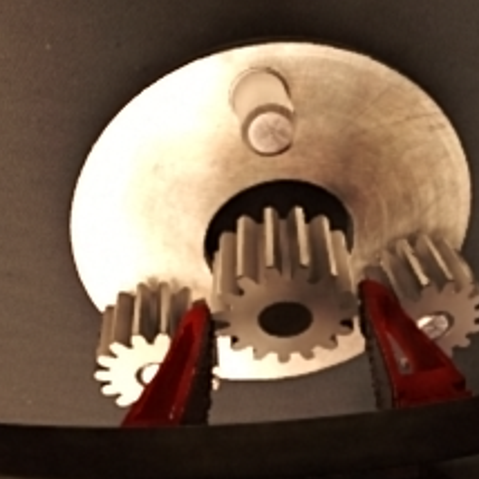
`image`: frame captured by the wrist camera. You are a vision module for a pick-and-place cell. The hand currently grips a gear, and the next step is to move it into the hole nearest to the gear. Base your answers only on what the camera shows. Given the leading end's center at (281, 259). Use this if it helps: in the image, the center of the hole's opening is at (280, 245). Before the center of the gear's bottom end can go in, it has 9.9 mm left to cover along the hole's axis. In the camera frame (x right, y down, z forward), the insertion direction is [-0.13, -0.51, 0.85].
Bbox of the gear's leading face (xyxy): [214, 206, 348, 303]
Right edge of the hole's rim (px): (353, 227)
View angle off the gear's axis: 43°
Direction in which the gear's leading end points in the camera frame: [-0.02, -0.58, 0.82]
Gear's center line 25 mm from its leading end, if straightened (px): (294, 313)
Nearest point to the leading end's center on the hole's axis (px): (284, 264)
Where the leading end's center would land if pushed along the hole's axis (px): (277, 240)

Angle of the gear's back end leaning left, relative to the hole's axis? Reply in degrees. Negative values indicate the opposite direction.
7

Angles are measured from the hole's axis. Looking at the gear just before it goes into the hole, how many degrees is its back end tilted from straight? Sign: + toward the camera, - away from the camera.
-3°

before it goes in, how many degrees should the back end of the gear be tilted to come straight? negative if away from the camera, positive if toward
+3°

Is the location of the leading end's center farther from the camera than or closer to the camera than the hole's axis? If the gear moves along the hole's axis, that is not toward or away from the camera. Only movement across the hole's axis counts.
Closer

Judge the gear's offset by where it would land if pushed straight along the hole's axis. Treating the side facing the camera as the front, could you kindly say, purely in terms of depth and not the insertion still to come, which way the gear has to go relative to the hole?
Toward the back
